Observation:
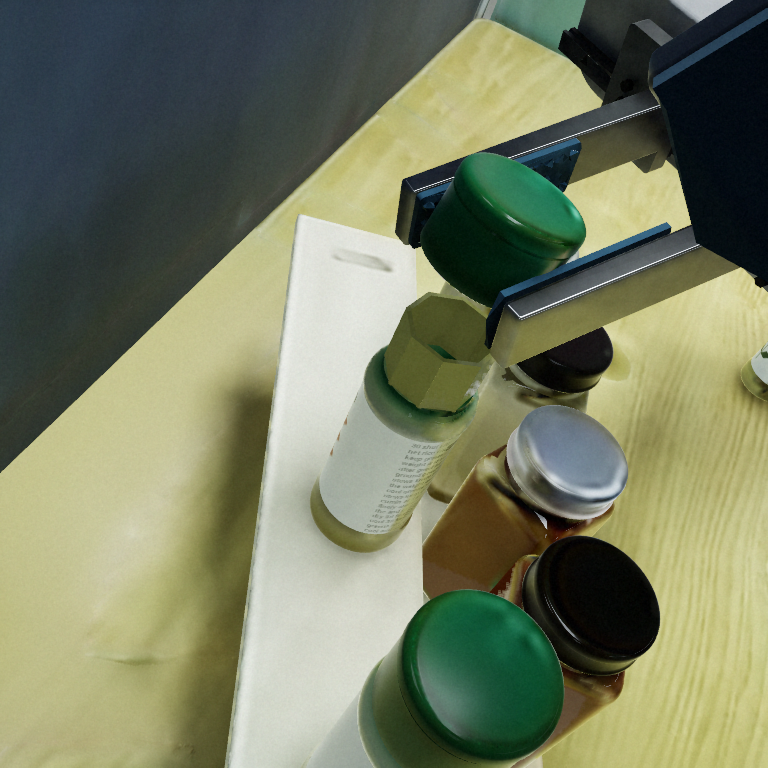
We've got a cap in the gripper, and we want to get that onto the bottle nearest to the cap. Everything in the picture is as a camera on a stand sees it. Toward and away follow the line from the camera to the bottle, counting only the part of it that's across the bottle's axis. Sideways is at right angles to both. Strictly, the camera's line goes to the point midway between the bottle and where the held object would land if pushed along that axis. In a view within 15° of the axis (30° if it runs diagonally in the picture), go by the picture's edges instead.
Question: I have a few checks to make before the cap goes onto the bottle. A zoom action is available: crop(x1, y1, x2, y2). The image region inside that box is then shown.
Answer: crop(340, 190, 610, 460)
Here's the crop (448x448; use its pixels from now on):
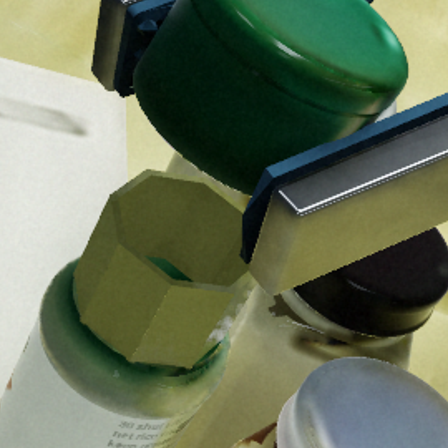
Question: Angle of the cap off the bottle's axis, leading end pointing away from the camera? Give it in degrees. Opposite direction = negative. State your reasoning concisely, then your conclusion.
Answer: Leading end at [229, 127]
20 mm back along its center line: [300, 24]
If it were straight, that would be at [283, 26]
The difference has a component of 11.4 px away from the camera
At about 3.69 px/mm, that's 11.4 / 3.69 = 3.1 mm
Its tail end leans asin(3.1 / 20) = 9° that way, so its leading end points towards the camera
Final answer: -9
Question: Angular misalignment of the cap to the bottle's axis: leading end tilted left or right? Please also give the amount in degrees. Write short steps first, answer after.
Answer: Leading end at [229, 127]
20 mm back along its center line: [300, 24]
If it were straight, that would be at [283, 26]
The difference has a component of 14.5 px right
At about 6.92 px/mm, that's 14.5 / 6.92 = 2.1 mm
Its tail end leans asin(2.1 / 20) = 6° that way, so its leading end points left
Final answer: Left, 6 deg
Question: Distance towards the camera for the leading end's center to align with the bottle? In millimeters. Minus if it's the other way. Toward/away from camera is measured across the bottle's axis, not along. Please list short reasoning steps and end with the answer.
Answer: Leading end at [229, 127], bottle at [189, 229]
Gap along the axis ≈ 24.4 mm
Pushed straight on, it lands at [173, 234]
Its miss has a component of 12.6 px towards the camera
Scale that way ≈ 3.89 px/mm
Offset = 12.6 / 3.89 = 3.2 mm
Final answer: -3.2
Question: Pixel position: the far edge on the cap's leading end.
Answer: [251, 84]
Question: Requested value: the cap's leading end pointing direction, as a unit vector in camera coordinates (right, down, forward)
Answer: [-0.45, 0.67, 0.60]
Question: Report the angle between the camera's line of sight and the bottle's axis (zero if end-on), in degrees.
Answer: 50 deg
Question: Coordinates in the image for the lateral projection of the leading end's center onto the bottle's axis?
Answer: [246, 122]
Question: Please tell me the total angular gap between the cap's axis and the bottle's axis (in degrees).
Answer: 11 deg
